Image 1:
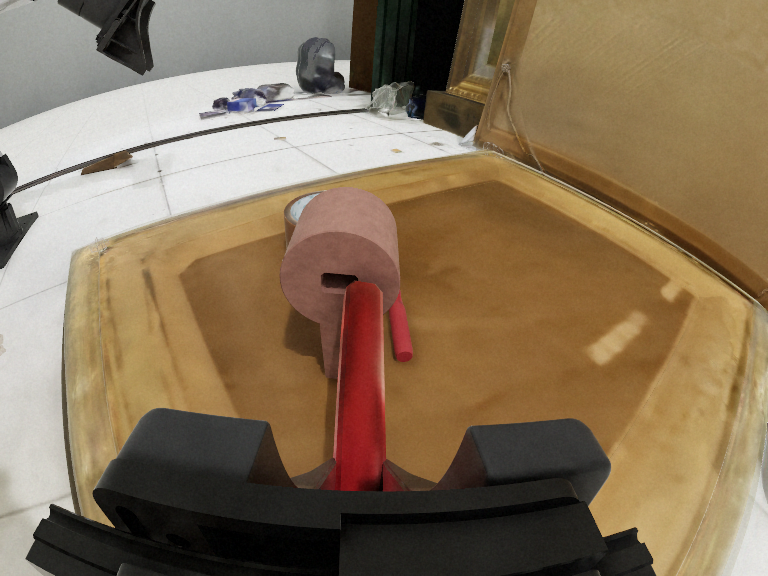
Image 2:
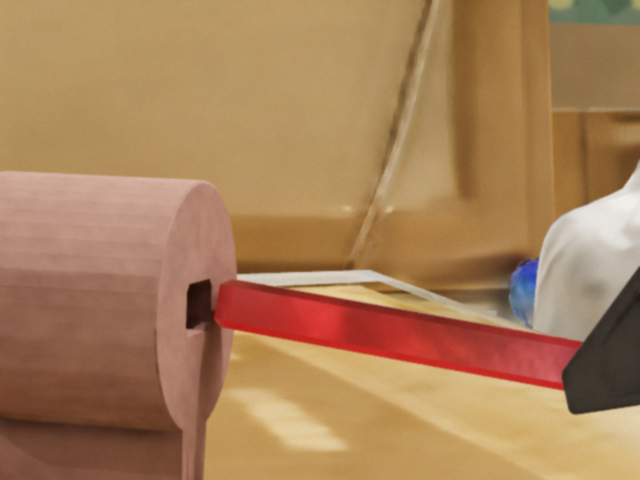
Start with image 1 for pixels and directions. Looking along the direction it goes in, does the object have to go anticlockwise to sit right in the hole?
Yes

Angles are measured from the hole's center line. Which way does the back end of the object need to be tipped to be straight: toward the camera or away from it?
The back end needs to be tipped toward the camera.

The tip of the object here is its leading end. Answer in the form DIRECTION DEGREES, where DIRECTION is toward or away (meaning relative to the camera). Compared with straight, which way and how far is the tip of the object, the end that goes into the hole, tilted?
toward 7

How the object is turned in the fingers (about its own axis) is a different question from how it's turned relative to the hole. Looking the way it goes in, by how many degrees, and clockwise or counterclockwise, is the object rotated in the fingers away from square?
It's rotated 10° clockwise away from square.

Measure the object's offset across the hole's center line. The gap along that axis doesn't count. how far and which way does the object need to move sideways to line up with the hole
14.2 mm left

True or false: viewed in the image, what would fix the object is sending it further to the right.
False

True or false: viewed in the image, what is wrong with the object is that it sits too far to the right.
True
